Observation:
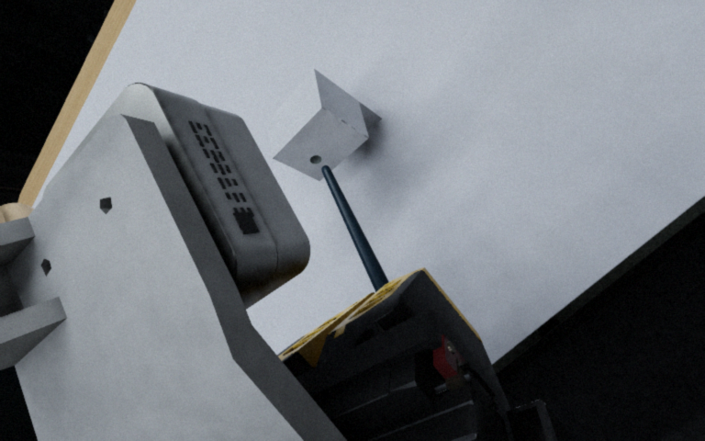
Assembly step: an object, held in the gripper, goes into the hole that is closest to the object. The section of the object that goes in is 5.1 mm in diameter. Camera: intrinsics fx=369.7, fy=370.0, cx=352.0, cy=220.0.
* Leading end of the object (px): [324, 166]
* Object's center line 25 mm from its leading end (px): [343, 207]
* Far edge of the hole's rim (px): [316, 163]
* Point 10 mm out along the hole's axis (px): [318, 173]
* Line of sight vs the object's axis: 60°
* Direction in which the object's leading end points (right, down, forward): [-0.41, -0.84, 0.36]
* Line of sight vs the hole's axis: 45°
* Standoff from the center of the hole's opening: 9 mm
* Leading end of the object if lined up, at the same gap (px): [318, 172]
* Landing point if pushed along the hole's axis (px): [321, 153]
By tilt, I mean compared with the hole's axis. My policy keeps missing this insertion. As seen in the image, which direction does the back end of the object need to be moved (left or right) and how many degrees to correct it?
Left, 14 degrees
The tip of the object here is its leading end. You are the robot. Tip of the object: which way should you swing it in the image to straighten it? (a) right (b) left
a
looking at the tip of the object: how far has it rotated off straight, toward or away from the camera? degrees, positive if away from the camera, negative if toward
-12°
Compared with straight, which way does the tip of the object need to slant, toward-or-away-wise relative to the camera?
Away from the camera
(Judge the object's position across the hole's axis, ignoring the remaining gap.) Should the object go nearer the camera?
No
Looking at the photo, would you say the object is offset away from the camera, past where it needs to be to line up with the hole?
No
